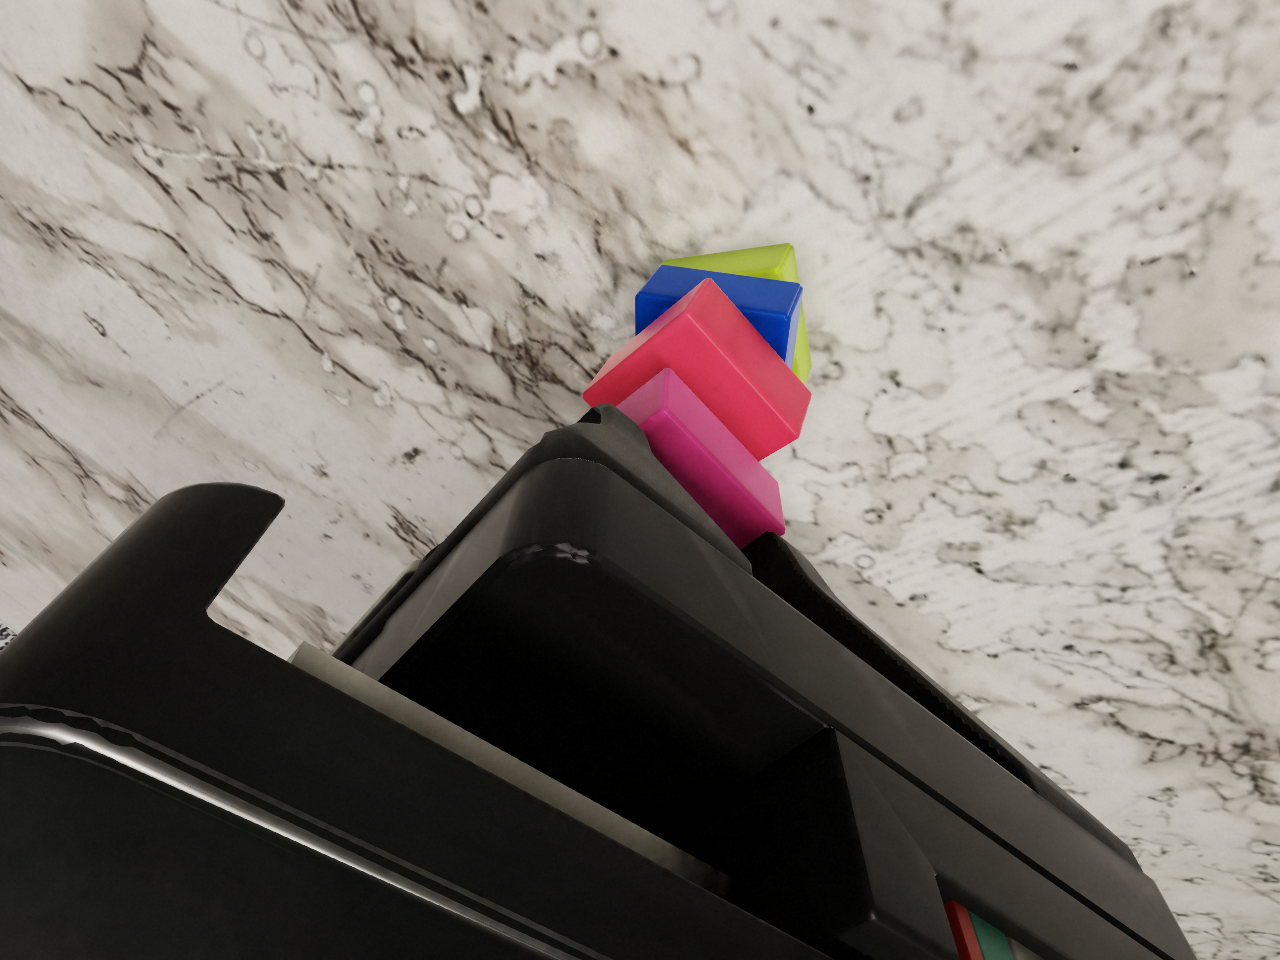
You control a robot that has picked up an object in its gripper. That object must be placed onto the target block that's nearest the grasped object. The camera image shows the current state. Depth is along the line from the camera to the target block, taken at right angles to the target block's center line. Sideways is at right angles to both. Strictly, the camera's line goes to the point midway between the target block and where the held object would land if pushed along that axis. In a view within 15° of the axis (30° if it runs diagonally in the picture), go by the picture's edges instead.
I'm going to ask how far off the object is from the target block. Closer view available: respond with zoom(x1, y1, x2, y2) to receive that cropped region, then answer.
zoom(480, 240, 860, 620)
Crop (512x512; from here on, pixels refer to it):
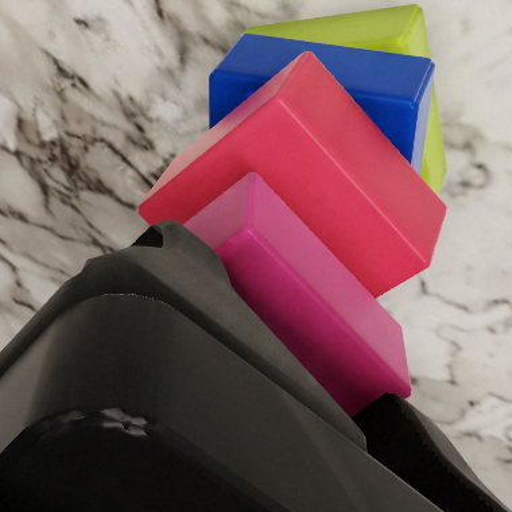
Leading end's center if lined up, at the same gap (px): (250, 288)
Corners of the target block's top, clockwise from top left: (131, 211), (278, 92), (435, 267), (276, 360)
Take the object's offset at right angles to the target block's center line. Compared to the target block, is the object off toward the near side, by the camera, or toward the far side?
Toward the far side, 4.9 mm.
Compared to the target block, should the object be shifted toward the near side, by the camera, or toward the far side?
Toward the near side, 4.9 mm.
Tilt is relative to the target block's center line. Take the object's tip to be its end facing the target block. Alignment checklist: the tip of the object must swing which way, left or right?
right
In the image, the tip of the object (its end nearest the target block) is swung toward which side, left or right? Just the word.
left
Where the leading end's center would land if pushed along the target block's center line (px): (267, 265)
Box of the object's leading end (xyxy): [79, 167, 404, 441]
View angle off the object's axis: 33 degrees
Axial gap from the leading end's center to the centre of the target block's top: 12.1 mm
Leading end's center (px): (241, 316)
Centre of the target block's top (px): (277, 238)
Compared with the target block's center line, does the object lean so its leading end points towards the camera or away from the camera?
Away
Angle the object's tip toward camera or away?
toward
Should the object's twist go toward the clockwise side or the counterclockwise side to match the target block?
counterclockwise
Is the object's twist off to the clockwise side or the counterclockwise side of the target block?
clockwise
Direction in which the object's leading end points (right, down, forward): [0.06, -0.55, 0.83]
